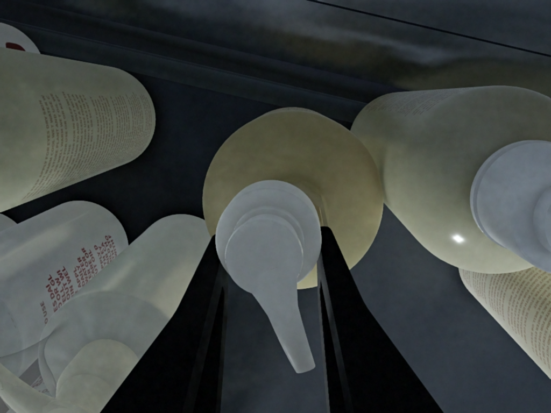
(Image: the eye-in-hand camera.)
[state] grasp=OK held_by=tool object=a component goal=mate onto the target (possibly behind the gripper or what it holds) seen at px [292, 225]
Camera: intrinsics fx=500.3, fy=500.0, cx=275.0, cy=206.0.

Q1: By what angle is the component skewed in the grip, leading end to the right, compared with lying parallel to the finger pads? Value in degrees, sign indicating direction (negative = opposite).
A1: 1

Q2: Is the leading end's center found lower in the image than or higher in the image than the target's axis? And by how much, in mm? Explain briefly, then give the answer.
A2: Leading end at (271, 227), target at (292, 225)
Gap along the axis ≈ 9.8 mm
Pushed straight on, it lands at (272, 220)
Its miss has a component of 5.0 px toward the top of the picture
Scale that way ≈ 2.97 px/mm
Offset = 5.0 / 2.97 = 1.7 mm
So: Higher, 1.7 mm

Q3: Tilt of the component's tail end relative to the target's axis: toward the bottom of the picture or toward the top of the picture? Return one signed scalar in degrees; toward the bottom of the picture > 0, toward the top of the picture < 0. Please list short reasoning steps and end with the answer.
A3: Leading end at (271, 227)
30 mm back along its center line: (266, 249)
If it were straight, that would be at (266, 257)
The difference has a component of 8.5 px toward the top of the picture
At about 3.85 px/mm, that's 8.5 / 3.85 = 2.2 mm
Its tail end leans asin(2.2 / 30) = 4° that way, so its leading end points toward the bottom of the picture
So: -4
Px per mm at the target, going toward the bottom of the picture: 3.0
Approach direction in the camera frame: [0.03, -0.21, 0.98]
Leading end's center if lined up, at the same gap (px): (292, 233)
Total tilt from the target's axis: 4°
